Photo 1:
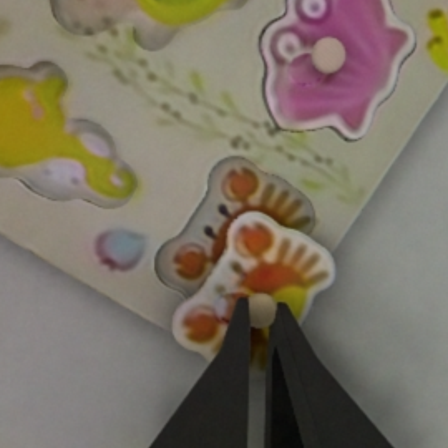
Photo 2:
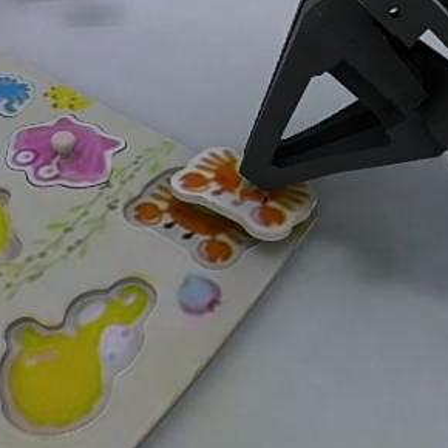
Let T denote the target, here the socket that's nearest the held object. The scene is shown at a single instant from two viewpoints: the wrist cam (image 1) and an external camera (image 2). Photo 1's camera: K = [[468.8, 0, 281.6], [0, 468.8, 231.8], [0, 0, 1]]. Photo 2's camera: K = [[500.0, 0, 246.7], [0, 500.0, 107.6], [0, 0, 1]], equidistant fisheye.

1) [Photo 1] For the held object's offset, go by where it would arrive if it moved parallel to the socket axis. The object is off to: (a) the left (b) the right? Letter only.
b

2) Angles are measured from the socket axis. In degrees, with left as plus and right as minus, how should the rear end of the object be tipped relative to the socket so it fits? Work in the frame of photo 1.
+5°

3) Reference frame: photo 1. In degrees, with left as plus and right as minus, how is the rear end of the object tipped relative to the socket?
-5°

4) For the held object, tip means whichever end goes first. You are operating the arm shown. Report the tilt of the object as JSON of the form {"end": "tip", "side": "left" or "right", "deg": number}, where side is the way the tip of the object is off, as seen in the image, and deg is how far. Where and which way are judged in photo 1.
{"end": "tip", "side": "left", "deg": 5}

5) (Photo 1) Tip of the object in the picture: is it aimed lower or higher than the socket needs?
higher

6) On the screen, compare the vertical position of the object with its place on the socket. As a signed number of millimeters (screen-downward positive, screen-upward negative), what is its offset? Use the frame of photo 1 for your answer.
+19 mm
